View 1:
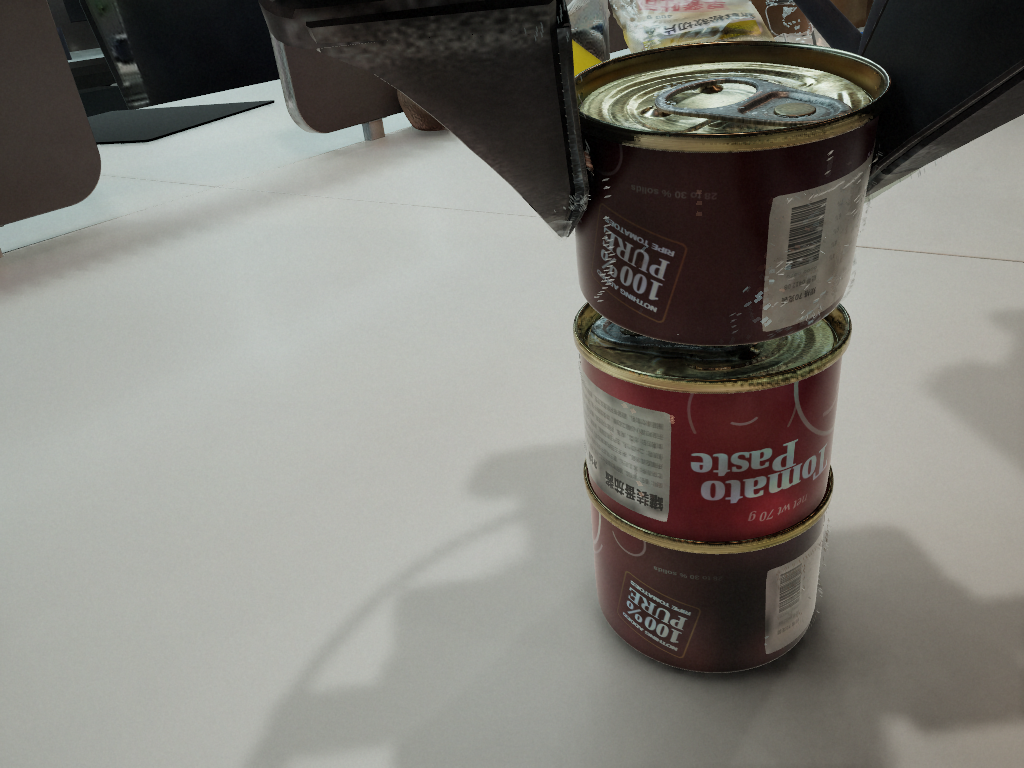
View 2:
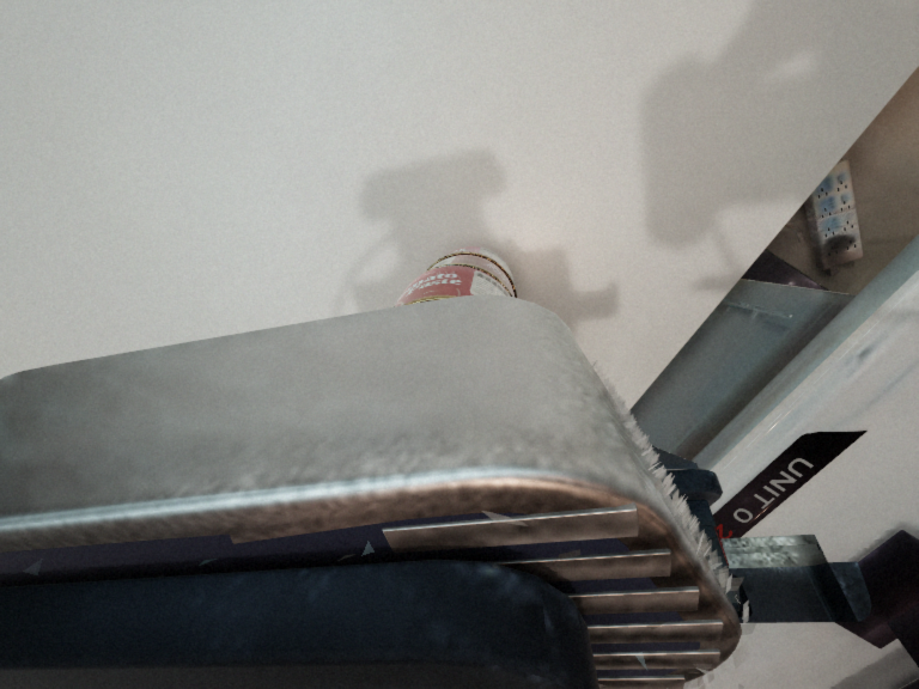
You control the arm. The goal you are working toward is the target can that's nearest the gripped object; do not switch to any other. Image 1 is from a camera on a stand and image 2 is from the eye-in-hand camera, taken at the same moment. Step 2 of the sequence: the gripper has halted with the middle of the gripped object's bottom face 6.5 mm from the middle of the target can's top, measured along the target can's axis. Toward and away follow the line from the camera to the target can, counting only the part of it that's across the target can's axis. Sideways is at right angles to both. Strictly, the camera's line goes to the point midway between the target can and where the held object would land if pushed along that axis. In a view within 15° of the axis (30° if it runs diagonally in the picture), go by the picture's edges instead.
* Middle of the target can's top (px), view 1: (706, 316)
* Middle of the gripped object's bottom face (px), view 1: (710, 280)
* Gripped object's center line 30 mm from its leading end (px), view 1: (719, 132)
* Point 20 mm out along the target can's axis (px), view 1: (708, 220)
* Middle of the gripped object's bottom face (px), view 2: (458, 323)
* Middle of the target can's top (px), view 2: (457, 325)
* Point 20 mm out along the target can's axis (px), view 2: (451, 340)
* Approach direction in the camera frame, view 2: [0.11, -0.35, 0.93]
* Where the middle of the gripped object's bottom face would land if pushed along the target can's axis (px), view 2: (459, 319)
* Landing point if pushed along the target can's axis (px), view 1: (709, 310)
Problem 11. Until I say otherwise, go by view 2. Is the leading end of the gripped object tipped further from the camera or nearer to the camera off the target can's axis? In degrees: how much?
Nearer, 7°
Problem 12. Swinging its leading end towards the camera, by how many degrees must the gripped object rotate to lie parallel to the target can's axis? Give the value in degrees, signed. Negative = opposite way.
-7
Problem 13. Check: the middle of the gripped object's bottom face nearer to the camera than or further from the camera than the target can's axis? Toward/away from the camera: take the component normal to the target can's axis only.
Nearer
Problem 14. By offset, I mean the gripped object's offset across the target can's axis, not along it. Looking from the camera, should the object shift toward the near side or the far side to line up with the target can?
Far side
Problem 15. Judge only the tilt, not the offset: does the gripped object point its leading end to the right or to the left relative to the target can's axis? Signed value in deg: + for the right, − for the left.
-4
